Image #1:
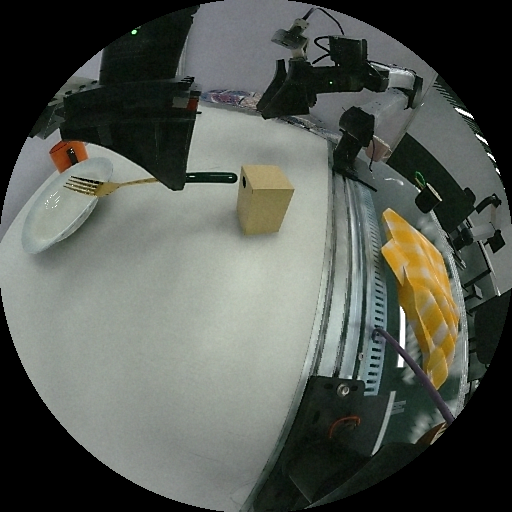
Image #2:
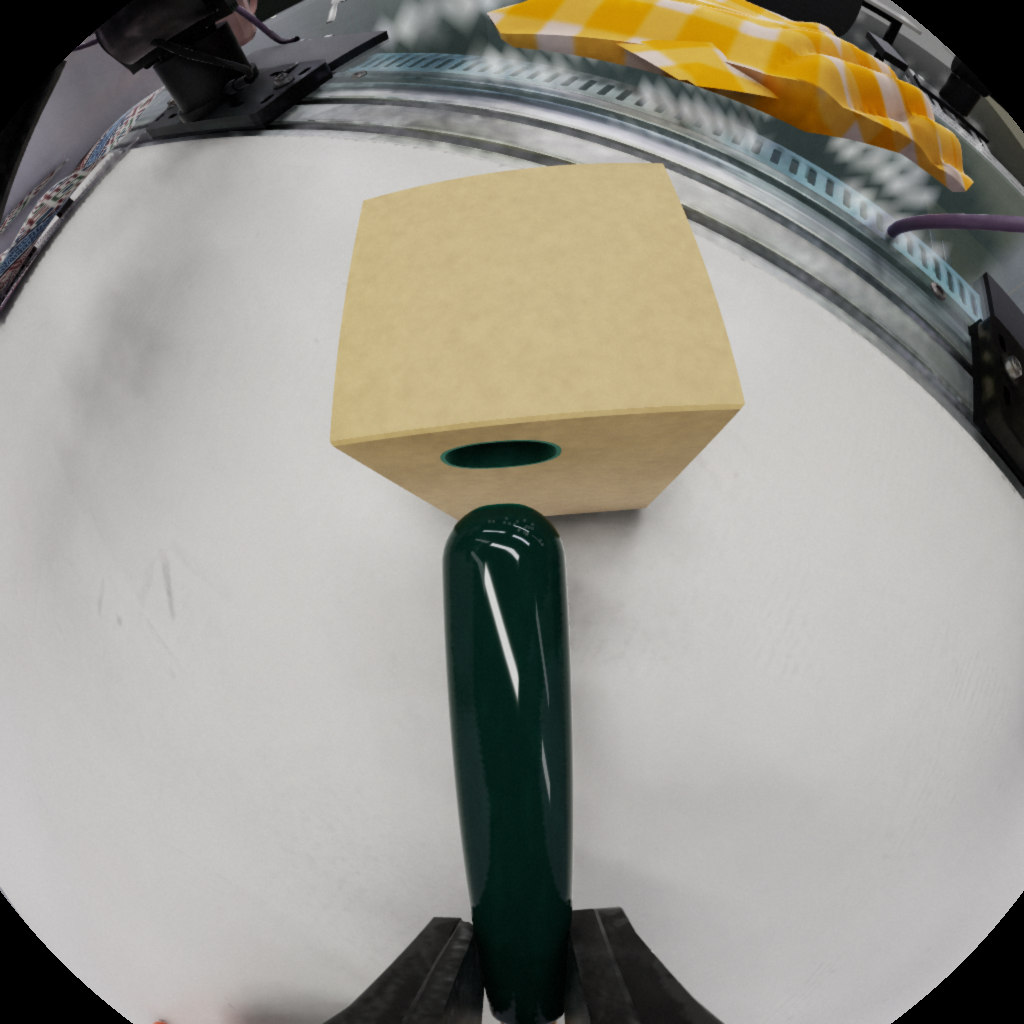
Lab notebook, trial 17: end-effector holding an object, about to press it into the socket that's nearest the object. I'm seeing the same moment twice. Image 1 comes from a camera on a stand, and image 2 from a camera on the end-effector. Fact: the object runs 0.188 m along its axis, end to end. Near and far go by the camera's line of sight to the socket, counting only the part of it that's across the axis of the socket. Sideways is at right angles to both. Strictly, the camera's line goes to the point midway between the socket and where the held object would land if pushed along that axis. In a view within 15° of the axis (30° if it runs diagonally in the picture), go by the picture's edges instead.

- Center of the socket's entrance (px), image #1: [244, 182]
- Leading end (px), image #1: [237, 178]
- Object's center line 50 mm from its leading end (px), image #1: [189, 177]
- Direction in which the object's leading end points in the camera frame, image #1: [0.93, -0.08, 0.36]
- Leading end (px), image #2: [501, 506]
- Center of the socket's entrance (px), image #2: [500, 455]
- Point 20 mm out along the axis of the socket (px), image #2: [509, 604]
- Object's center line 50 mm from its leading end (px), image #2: [519, 899]
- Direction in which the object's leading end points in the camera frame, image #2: [-0.04, -0.96, 0.26]
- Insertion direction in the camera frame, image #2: [-0.06, -0.98, 0.17]
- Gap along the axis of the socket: 8.1 mm
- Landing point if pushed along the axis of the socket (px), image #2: [497, 441]
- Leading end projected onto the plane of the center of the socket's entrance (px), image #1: [244, 178]
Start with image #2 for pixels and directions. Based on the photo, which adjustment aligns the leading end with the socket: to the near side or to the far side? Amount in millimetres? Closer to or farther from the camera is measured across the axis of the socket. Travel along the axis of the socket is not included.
Far side, 5.8 mm
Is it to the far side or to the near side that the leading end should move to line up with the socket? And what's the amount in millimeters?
Far side, 5.8 mm
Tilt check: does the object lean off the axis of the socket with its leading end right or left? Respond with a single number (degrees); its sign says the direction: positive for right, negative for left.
1
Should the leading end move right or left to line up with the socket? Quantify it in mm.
Right, 0.3 mm
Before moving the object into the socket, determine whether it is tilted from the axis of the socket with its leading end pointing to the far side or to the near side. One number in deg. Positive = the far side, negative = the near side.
6
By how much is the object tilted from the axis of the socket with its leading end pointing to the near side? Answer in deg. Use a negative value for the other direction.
-6
